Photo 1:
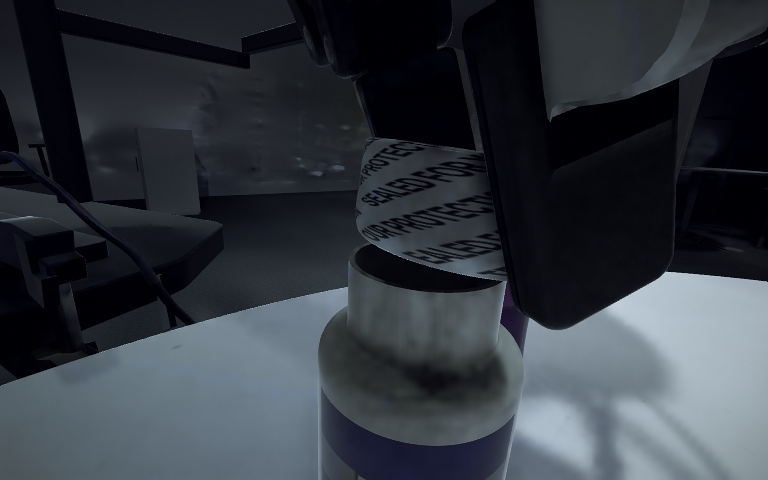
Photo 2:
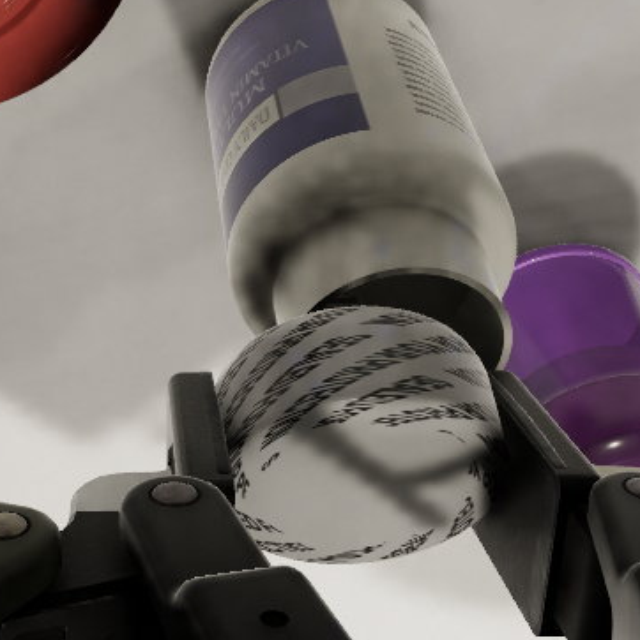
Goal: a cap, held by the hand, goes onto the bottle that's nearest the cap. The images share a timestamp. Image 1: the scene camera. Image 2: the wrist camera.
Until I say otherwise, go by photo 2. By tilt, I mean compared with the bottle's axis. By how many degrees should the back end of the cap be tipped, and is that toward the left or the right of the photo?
3°, toward the right.
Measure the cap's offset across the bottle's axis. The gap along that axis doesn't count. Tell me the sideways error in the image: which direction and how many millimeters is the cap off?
Left, 8.8 mm
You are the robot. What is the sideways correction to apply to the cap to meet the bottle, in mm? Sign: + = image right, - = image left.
+8.8 mm
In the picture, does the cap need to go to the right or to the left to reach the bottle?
It needs to go to the right.
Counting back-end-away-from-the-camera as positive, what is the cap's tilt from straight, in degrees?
5 degrees
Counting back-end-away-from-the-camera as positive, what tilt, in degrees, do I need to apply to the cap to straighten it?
-5 degrees
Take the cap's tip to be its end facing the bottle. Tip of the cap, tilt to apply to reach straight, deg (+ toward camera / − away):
-5°
